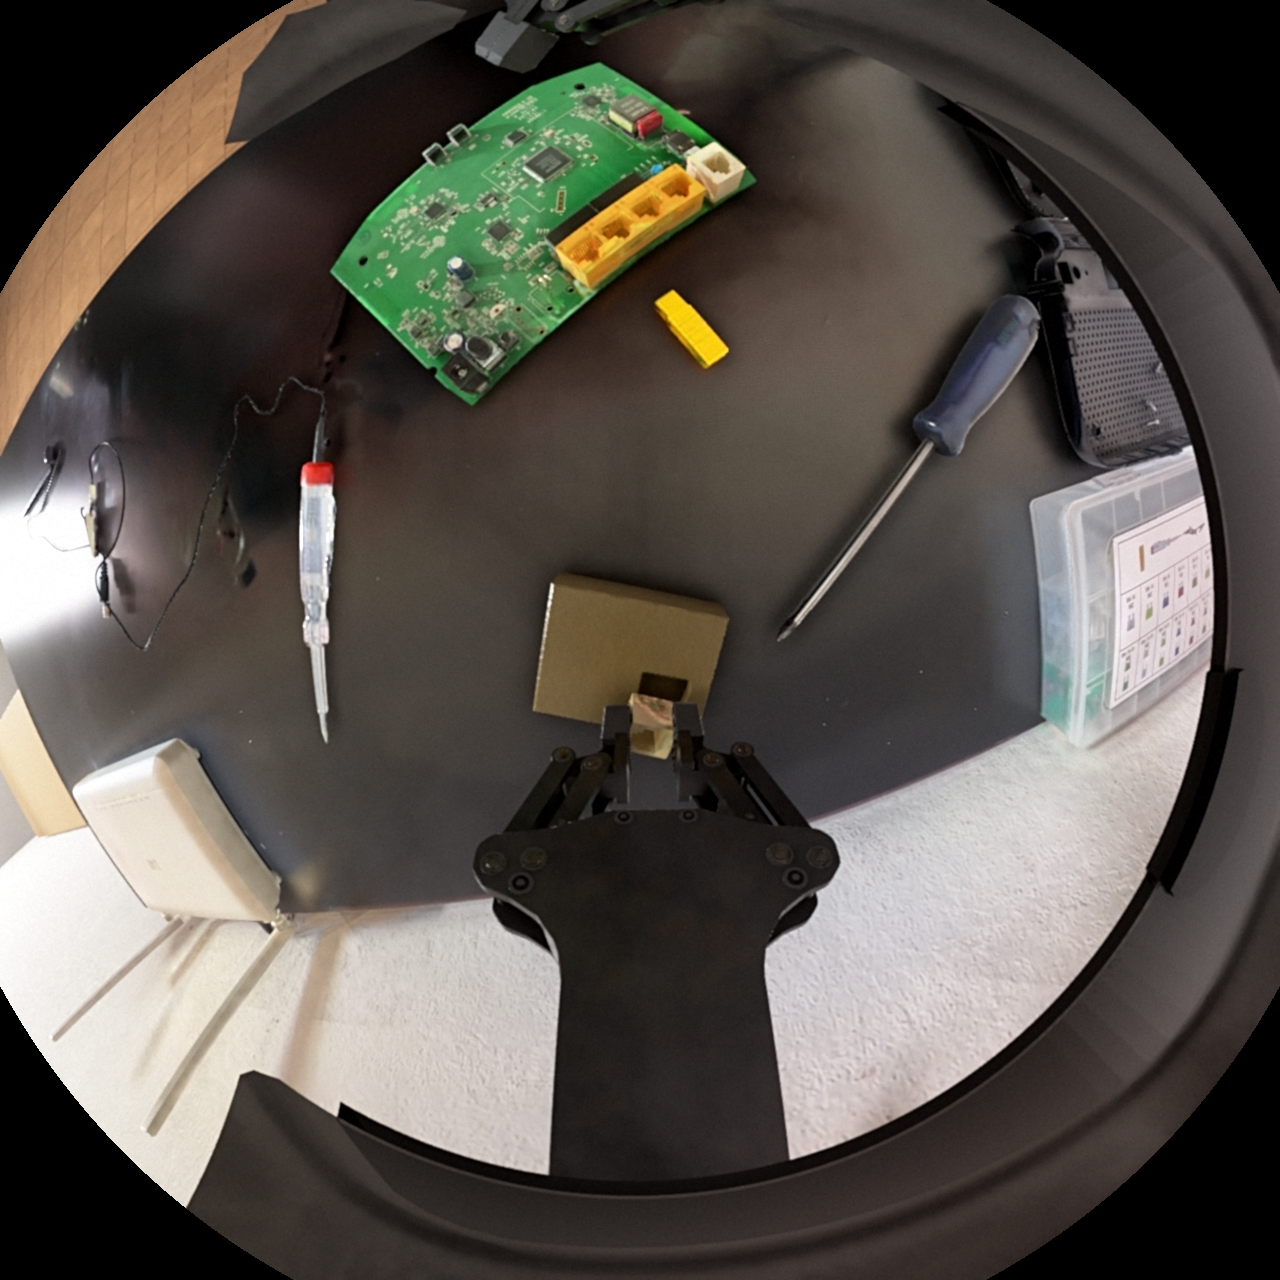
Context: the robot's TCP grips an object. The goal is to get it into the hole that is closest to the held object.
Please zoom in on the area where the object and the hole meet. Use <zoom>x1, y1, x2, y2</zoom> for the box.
<zoom>570, 620, 730, 780</zoom>
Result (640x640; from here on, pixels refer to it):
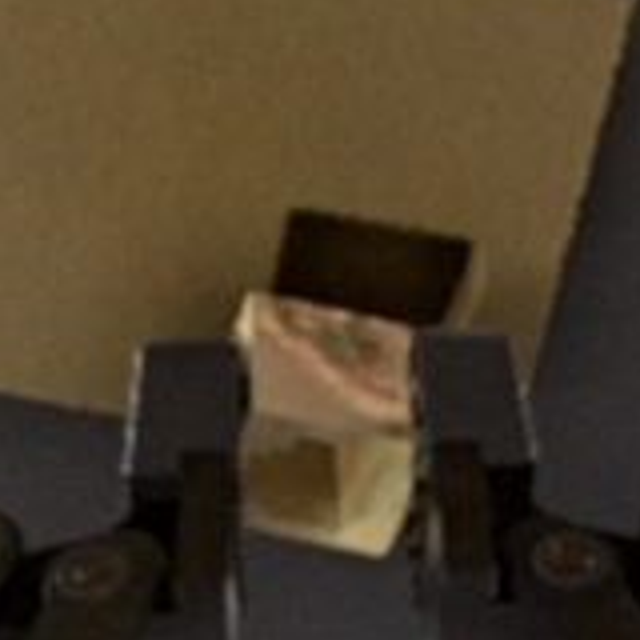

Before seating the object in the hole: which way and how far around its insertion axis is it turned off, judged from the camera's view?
clockwise 5°

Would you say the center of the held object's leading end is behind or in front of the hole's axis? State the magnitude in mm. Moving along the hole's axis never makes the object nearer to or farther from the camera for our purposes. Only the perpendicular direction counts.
4.4 mm behind

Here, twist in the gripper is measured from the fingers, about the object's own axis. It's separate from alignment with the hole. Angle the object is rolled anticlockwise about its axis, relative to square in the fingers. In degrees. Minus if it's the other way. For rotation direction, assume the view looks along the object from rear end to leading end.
-19

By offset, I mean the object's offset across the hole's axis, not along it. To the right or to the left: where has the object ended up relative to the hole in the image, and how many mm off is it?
To the left, 5.7 mm

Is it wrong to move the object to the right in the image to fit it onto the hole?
No

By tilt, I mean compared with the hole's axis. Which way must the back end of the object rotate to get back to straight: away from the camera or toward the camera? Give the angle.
Toward the camera, 13°

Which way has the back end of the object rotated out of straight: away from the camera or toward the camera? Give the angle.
Away from the camera, 13°

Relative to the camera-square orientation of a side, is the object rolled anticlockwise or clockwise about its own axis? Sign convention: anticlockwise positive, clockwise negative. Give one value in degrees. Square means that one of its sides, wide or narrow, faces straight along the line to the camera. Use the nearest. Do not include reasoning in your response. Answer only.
-20

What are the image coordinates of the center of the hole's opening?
x=373, y=299

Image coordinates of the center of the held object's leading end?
x=316, y=366

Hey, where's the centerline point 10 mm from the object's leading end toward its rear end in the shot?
x=319, y=440

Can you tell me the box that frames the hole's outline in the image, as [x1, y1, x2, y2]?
[259, 207, 485, 384]

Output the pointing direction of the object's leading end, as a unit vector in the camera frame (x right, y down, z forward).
[-0.02, -0.52, 0.85]

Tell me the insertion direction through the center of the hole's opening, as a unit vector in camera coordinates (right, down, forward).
[0.00, -0.32, 0.95]

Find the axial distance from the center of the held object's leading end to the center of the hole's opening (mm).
4.1

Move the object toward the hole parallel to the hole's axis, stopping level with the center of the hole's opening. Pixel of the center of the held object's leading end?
x=315, y=346

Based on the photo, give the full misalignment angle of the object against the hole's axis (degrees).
13
